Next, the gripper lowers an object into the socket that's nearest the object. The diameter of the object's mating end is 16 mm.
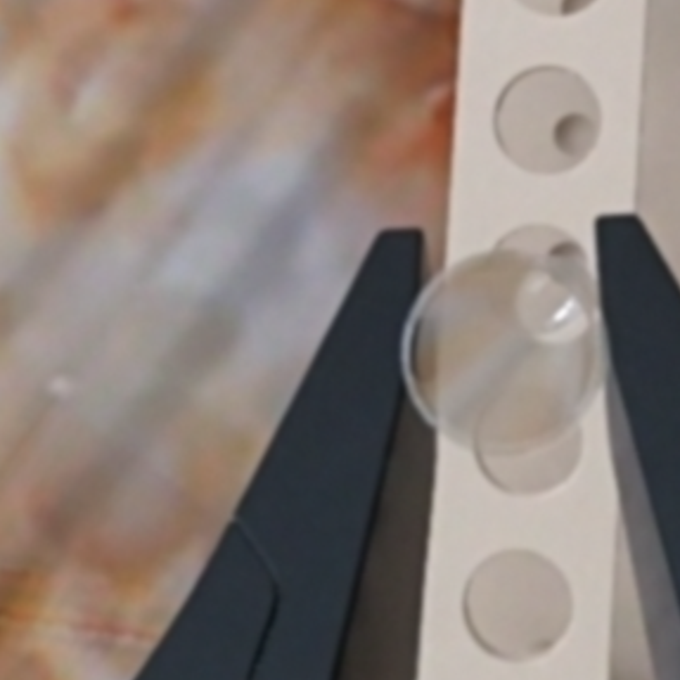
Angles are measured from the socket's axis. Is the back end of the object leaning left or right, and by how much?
Right, 3°
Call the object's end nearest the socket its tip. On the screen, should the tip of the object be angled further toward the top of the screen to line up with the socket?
Yes
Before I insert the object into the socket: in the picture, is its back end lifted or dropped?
Lifted
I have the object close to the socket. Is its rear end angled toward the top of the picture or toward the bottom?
Top
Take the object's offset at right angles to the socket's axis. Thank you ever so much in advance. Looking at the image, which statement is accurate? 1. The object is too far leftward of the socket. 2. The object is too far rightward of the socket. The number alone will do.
2
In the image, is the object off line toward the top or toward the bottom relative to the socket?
Toward the bottom
